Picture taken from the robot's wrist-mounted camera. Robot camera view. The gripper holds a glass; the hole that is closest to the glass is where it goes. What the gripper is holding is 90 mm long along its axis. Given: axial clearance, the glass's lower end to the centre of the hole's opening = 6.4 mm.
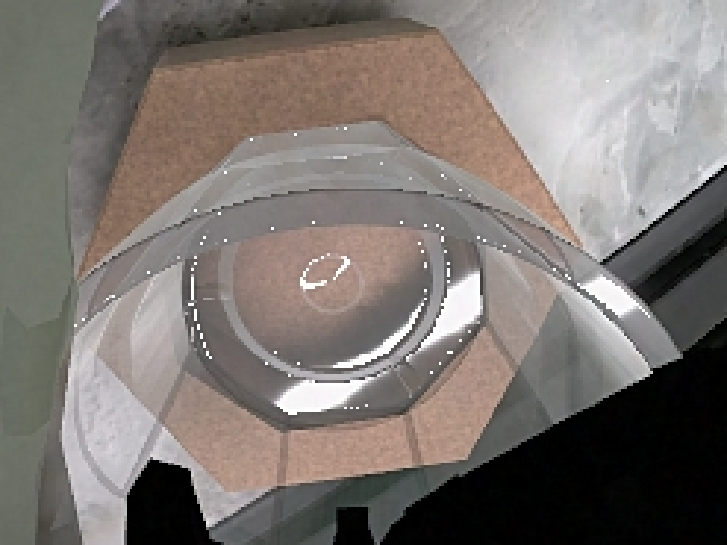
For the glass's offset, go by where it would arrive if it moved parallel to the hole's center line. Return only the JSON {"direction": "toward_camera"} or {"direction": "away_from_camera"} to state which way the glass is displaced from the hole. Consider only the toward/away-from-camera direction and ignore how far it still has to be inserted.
{"direction": "toward_camera"}

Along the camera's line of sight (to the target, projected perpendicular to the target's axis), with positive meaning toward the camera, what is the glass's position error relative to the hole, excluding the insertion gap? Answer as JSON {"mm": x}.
{"mm": 4}

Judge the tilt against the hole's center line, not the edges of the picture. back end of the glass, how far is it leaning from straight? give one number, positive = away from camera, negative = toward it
-2°

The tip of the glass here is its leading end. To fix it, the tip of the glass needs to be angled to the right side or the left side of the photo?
It needs to be angled to the left side.

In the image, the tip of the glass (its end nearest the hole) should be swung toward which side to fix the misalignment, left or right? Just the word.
left
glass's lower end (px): (332, 277)
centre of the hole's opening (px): (327, 283)
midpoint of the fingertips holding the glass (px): (341, 439)
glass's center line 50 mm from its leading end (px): (340, 395)
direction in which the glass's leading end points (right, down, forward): [0.11, -0.32, 0.94]
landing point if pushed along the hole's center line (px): (328, 266)
